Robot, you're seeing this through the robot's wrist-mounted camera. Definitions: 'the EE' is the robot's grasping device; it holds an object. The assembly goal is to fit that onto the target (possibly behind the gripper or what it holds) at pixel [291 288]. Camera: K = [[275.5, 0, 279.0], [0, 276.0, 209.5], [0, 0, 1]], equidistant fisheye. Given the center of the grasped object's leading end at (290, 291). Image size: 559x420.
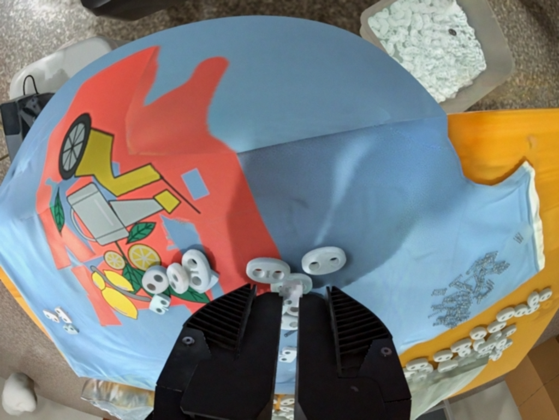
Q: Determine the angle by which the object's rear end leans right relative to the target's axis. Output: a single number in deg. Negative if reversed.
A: -4

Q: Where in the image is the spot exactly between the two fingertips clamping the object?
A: (290, 301)

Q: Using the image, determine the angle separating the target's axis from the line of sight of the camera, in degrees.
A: 46

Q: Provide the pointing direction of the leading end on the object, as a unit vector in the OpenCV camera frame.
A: [0.07, -0.52, 0.85]

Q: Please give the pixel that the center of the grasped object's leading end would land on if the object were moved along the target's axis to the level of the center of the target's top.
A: (290, 289)

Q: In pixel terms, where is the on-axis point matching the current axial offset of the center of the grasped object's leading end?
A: (291, 291)
